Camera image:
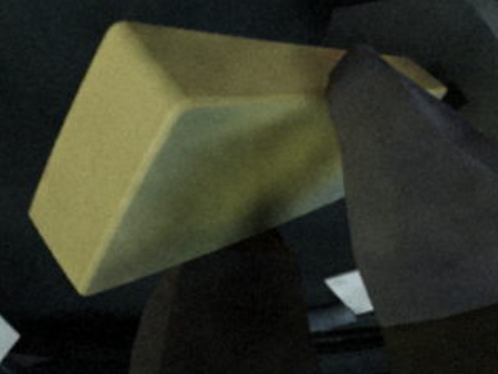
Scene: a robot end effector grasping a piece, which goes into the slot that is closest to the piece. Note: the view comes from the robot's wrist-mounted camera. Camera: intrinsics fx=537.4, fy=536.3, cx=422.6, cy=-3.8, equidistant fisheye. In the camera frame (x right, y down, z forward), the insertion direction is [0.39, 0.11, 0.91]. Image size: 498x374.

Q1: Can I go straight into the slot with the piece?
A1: No. Tilt the piece's rear end 6° away from the camera, pivoting on its leading end. Roll it 15° clockwise, as seen from its rear end. Then guide it straight in.
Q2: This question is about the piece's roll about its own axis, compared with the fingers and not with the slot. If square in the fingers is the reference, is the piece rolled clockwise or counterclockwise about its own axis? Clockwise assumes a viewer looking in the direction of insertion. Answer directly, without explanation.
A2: counterclockwise
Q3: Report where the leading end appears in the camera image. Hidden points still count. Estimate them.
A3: (394, 120)
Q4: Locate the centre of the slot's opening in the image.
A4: (405, 115)
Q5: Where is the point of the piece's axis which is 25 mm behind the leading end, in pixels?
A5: (341, 131)
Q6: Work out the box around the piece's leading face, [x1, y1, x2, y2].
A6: [342, 56, 449, 181]
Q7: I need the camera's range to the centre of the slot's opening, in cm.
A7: 11.9 cm
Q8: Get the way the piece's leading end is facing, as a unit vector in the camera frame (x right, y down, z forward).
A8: [0.30, 0.14, 0.94]
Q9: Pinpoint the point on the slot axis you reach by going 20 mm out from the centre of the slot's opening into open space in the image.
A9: (360, 125)
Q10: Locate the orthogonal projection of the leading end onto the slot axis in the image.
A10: (393, 118)
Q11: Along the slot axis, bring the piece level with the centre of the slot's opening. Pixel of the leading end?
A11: (405, 117)
